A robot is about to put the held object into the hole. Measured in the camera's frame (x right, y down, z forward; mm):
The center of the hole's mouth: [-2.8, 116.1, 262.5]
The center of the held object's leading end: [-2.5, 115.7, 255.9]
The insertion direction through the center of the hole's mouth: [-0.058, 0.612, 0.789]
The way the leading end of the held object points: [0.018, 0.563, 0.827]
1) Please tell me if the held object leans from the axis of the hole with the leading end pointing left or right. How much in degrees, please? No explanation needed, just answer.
Right, 4°

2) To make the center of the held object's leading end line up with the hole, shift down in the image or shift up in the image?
Up

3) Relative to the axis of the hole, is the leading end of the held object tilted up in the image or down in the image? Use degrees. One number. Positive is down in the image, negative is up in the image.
-4
